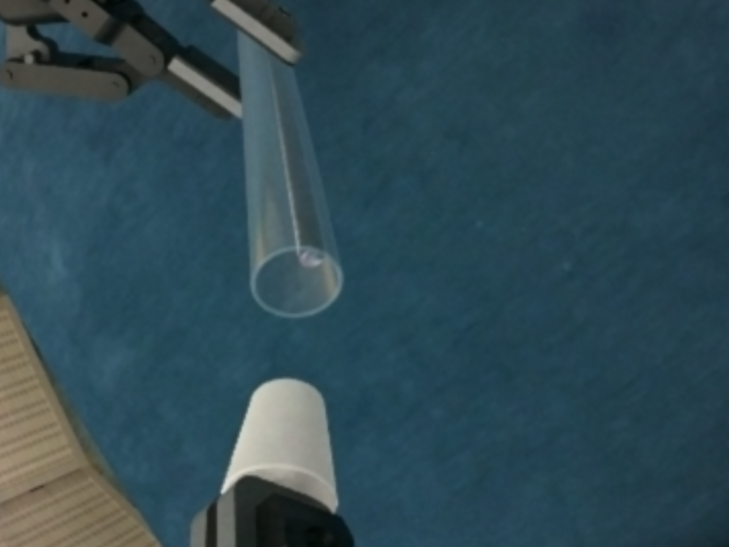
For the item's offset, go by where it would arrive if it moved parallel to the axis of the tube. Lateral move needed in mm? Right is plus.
4.6 mm

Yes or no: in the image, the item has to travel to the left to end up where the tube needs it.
No

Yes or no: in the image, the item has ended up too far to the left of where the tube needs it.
Yes

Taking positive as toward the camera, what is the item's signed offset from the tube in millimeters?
-8.6 mm

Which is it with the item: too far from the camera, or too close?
Too far from the camera, 8.6 mm.

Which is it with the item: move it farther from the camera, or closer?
Move it closer to the camera, 8.6 mm.

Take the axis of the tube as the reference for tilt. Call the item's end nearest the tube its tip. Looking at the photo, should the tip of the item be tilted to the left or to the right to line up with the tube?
To the left.

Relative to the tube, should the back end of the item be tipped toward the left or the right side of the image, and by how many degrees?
Toward the right side, 6 degrees

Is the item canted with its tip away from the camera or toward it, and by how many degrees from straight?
Tip away from the camera, 6°
